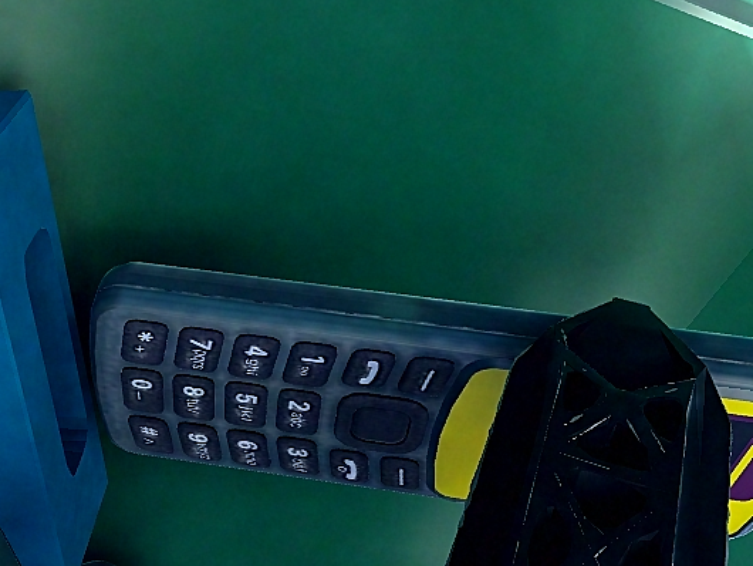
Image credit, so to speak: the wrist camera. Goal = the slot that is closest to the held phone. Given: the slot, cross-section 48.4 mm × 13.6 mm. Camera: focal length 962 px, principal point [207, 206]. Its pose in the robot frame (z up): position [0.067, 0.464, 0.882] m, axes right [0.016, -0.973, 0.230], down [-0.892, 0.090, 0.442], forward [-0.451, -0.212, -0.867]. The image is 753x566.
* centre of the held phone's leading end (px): [95, 358]
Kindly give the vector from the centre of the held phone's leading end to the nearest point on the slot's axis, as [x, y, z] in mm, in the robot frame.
[7.1, 4.2, 8.2]
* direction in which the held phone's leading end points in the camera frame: [-0.99, -0.11, 0.12]
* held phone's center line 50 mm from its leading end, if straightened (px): [366, 363]
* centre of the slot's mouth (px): [59, 354]
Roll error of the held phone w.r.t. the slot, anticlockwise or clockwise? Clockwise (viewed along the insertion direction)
anticlockwise
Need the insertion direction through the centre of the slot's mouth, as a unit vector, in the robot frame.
[-0.11, 0.92, -0.38]
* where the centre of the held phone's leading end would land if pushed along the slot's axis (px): [79, 358]
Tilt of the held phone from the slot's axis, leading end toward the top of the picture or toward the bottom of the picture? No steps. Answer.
up
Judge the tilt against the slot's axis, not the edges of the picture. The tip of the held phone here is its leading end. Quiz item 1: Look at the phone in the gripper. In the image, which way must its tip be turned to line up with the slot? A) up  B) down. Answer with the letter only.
B
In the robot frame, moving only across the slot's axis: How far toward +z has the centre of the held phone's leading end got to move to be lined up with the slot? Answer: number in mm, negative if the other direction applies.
8.2
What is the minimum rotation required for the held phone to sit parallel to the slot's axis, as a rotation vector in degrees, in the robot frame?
[0, 3, 7]
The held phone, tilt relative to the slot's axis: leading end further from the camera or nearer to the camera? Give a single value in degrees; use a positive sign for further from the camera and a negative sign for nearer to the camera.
-4.6
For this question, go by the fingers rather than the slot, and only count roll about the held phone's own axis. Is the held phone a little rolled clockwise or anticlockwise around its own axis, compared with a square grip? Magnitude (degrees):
anticlockwise, 11.2°
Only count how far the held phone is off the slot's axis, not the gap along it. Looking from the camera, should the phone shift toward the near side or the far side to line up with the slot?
Near side
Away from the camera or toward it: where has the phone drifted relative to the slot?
Away from it
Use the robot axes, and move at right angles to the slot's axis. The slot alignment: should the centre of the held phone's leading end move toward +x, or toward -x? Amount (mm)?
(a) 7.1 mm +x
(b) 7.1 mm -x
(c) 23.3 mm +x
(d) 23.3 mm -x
a
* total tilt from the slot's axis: 8.1°
